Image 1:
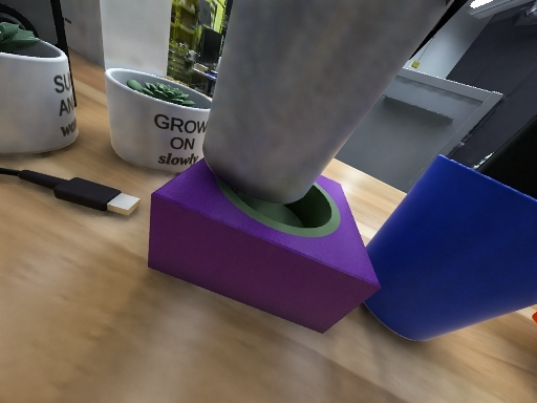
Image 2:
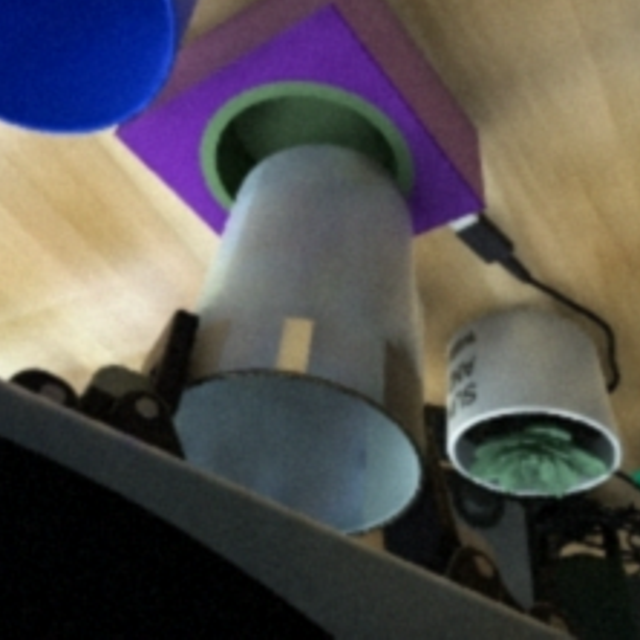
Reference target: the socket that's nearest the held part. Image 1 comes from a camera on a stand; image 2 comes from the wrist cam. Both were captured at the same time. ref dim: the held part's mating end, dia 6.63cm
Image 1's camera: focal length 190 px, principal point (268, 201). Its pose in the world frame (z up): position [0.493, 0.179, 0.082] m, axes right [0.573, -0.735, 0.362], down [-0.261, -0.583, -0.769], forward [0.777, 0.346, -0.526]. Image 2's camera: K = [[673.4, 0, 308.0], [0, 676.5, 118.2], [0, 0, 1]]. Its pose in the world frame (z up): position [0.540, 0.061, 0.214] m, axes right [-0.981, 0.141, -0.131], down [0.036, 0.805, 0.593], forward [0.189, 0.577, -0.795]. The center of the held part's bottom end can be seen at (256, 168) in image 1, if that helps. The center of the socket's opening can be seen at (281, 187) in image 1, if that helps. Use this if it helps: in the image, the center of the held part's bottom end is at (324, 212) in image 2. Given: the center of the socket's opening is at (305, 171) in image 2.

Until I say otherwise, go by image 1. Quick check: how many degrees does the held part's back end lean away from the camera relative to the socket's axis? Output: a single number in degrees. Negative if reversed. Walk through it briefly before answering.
If it were straight, the held part would be seen about 66° from end-on
It's seen about 62° from end-on
Its back end leans 66 - 62 = 4° toward the camera, so its leading end points away from the camera
So: -4
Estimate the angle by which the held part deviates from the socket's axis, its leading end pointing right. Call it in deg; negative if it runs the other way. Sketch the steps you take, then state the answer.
Leading end at (256, 168)
50 mm back along its center line: (299, 78)
If it were straight, that would be at (292, 75)
The difference has a component of 7.6 px right
At about 2.2 px/mm, that's 7.6 / 2.2 = 3.5 mm
Its back end leans asin(3.5 / 50) = 4° that way, so its leading end points left
So: -4
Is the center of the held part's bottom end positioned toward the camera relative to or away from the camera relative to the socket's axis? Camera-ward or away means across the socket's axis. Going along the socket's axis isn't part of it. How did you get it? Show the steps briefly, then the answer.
Image 1: leading end at (256, 168), socket at (281, 187)
Image 2: leading end at (324, 212), socket at (305, 171)
Let g be the gap along the axis, d the offset away from image 1's camera, and s the offset to the right in image 1
s ≈ -17.8 mm
In image 1 it looks 3.7 mm out along the axis: 0.9 g + 0.44 d + 0.04 s = 3.7
In image 2 it looks 10.0 mm across the axis (right is positive): -0.72 d - 0.7 s = 10.0
Solving: g = 3.2 mm, d = 3.4 mm
So: away
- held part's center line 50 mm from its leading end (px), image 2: (307, 315)
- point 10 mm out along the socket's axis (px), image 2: (301, 190)
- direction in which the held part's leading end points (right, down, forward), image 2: [0.12, -0.52, 0.85]
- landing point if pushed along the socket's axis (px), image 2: (325, 206)
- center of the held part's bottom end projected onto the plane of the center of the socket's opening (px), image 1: (255, 173)
